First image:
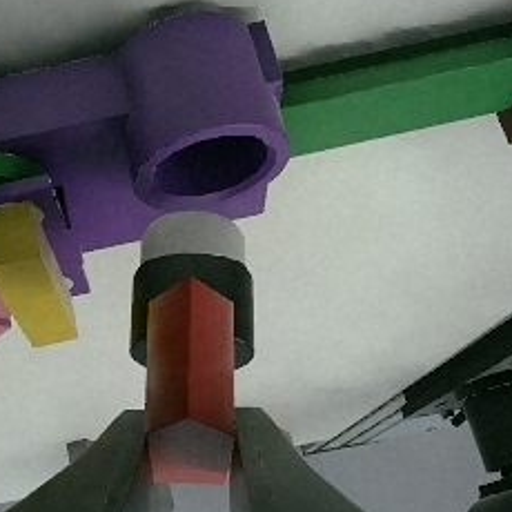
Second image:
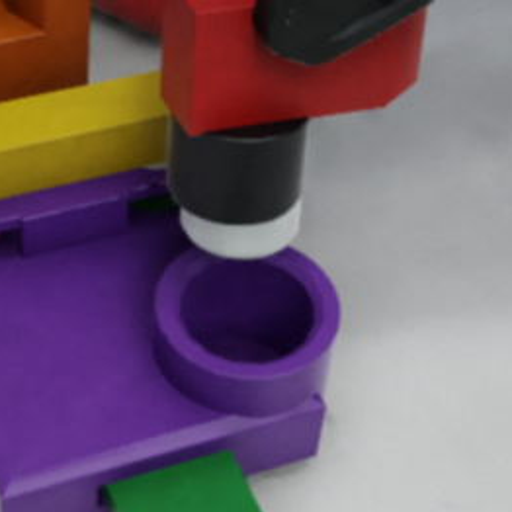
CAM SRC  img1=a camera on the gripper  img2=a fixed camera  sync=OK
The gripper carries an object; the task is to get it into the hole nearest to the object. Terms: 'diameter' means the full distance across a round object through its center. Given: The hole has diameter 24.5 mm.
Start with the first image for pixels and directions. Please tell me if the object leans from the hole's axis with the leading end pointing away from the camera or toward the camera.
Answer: away

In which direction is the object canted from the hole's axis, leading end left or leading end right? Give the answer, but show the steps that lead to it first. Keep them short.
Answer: Leading end at (193, 233)
30 mm back along its center line: (191, 373)
If it were straight, that would be at (228, 373)
The difference has a component of 35.5 px left
At about 5.29 px/mm, that's 35.5 / 5.29 = 6.7 mm
Its back end leans asin(6.7 / 30) = 13° that way, so its leading end points right
Answer: right

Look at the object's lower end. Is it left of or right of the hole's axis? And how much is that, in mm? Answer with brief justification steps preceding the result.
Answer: Leading end at (193, 233), hole at (212, 172)
Gap along the axis ≈ 12.7 mm
Pushed straight in, it lands at (179, 179)
Its miss has a component of 33.4 px left
Scale that way ≈ 4.8 px/mm
Offset = 33.4 / 4.8 = 7.0 mm
Answer: left, 7.0 mm
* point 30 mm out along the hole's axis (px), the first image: (247, 304)
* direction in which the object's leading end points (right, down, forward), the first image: [0.04, -0.91, 0.42]
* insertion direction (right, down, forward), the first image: [-0.20, -0.91, 0.36]
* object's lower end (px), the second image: (239, 230)
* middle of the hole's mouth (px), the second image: (247, 304)
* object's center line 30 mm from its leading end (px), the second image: (250, 81)
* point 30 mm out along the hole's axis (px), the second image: (263, 190)
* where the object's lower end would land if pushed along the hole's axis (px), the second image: (233, 276)

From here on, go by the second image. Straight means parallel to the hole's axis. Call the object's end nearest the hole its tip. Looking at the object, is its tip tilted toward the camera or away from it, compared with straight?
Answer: toward

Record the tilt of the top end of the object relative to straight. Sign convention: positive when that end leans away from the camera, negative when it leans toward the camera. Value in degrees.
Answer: 14°

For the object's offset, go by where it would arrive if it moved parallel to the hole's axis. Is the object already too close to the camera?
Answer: No
